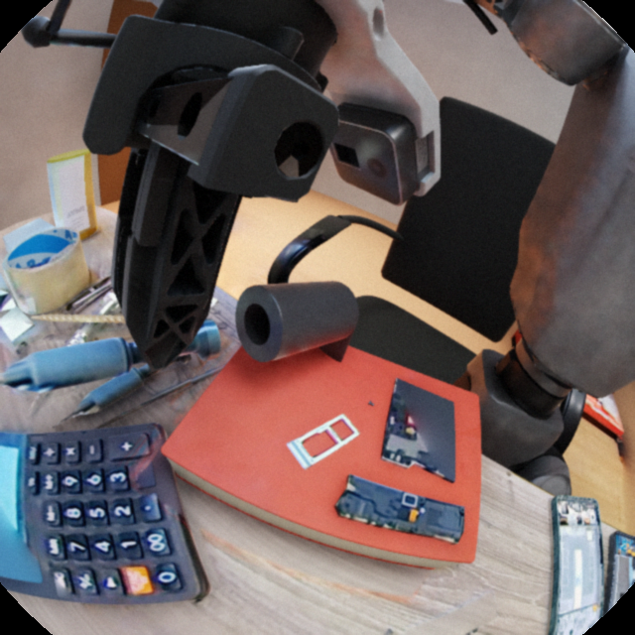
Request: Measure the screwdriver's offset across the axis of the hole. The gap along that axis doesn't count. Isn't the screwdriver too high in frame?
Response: No
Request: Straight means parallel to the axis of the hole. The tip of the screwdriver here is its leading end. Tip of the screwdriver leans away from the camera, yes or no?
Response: No
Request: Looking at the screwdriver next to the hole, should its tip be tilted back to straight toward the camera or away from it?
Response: Its tip should be tilted back away from the camera.
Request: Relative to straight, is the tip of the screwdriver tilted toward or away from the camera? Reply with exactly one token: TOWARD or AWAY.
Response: TOWARD
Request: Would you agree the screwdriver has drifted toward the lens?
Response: No
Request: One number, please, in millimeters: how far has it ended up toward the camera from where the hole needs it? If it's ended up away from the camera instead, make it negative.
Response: -10 mm
